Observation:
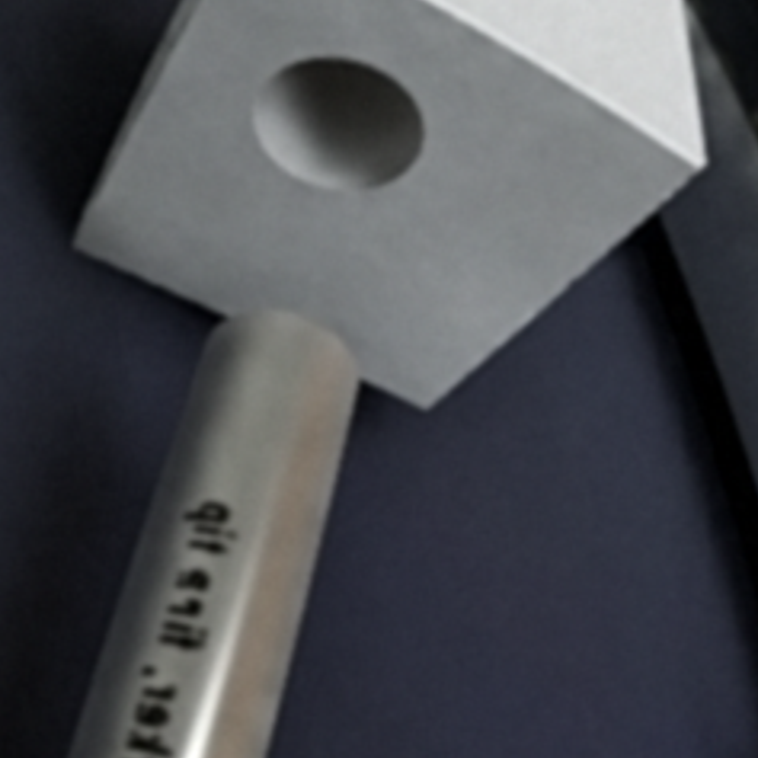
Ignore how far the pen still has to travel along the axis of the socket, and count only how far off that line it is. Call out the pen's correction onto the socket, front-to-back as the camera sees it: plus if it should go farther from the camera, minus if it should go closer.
-7.5 mm
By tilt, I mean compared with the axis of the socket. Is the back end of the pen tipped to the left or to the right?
left
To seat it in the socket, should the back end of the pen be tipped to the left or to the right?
right
